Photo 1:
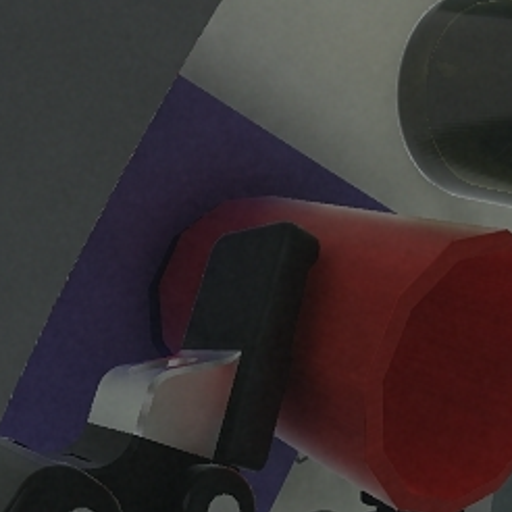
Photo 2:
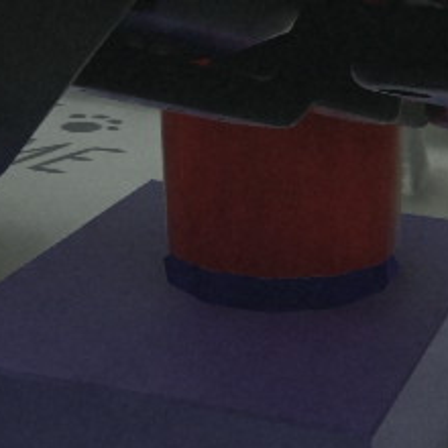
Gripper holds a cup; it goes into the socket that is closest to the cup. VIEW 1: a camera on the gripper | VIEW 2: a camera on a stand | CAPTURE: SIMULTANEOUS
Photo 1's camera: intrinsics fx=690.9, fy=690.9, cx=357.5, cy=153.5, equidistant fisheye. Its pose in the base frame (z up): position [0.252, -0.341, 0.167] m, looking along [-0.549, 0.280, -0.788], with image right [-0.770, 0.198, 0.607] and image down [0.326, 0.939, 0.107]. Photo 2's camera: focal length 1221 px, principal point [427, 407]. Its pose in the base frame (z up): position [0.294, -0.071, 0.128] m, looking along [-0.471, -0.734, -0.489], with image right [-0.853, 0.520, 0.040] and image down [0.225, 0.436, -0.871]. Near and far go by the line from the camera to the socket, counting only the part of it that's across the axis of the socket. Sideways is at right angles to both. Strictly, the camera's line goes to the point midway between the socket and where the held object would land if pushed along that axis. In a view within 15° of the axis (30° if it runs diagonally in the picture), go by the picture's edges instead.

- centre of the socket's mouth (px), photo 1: [242, 300]
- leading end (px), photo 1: [252, 296]
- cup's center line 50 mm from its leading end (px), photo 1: [407, 354]
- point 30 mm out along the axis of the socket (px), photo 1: [317, 343]
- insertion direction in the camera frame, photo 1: [-0.61, -0.11, 0.79]
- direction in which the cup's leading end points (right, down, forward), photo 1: [-0.63, -0.03, 0.78]
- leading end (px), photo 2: [283, 241]
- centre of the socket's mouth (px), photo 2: [282, 263]
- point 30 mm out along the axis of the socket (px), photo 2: [279, 110]
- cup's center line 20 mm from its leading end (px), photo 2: [282, 139]
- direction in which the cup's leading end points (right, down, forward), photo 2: [-0.04, 0.91, 0.42]
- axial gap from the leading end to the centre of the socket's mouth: 4 mm
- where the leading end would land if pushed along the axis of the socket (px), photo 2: [283, 259]
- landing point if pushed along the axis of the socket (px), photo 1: [244, 292]
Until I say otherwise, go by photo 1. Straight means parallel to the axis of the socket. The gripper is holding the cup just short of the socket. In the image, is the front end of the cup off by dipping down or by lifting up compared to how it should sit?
down
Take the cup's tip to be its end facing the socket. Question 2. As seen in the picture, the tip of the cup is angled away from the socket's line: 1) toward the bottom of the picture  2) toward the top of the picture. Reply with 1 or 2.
1
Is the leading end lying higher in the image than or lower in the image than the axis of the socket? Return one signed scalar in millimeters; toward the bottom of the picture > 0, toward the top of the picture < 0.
-2
